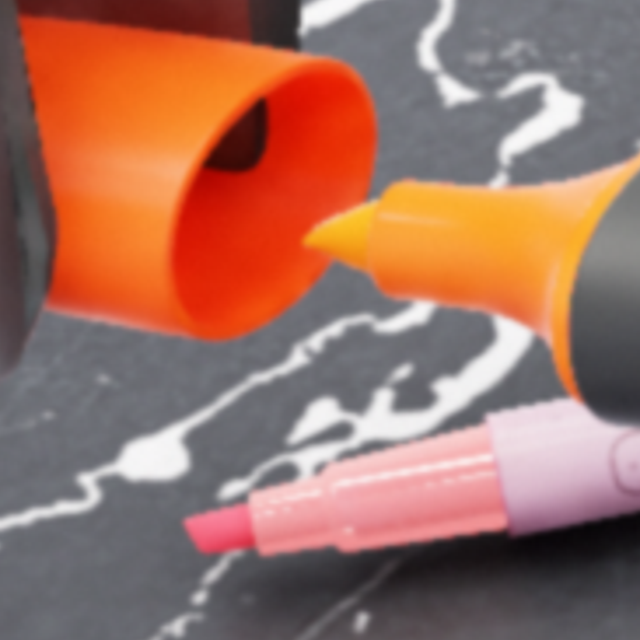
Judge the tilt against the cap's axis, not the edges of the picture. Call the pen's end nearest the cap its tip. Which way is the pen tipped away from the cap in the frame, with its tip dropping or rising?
dropping
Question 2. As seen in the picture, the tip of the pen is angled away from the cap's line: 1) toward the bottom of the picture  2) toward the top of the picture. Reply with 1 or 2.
1
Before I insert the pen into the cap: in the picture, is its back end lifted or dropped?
Lifted
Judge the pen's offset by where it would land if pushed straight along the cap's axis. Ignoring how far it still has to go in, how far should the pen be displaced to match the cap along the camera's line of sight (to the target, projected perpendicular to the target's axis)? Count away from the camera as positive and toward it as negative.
+3.3 mm
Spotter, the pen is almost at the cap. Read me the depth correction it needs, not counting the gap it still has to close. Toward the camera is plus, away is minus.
-3.3 mm
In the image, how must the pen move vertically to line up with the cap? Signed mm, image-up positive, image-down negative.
+1.6 mm
